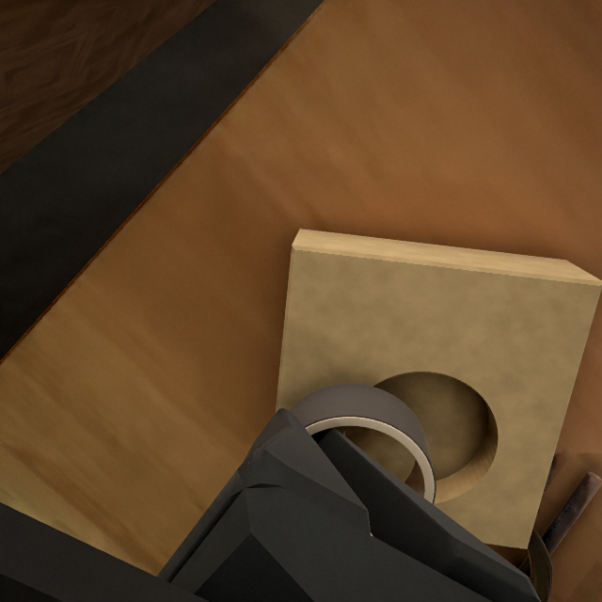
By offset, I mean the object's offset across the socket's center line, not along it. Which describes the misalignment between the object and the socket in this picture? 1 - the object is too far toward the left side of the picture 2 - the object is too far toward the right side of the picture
1
